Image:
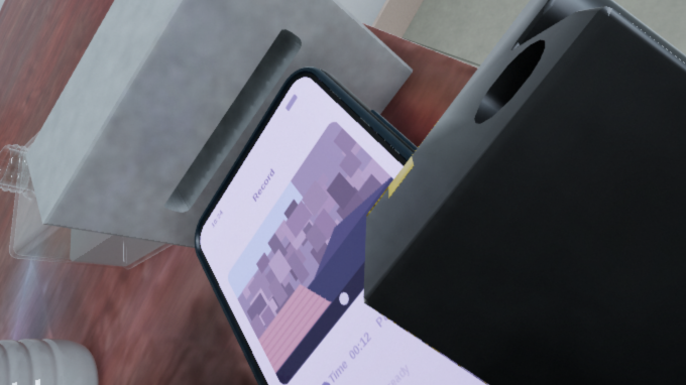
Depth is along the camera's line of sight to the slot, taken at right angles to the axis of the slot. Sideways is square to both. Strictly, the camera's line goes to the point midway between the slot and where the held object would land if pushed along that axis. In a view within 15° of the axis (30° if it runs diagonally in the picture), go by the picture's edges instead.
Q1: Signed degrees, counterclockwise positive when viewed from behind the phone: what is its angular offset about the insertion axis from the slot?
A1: +5
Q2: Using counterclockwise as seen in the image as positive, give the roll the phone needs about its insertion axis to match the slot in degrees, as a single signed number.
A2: -5
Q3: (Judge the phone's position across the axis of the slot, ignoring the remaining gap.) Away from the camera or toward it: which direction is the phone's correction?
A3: Toward the camera.
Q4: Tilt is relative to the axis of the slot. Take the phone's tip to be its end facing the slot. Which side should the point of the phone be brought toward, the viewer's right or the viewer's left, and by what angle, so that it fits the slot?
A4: The viewer's left, 2°
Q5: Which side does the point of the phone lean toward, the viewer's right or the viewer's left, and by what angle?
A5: The viewer's right, 2°
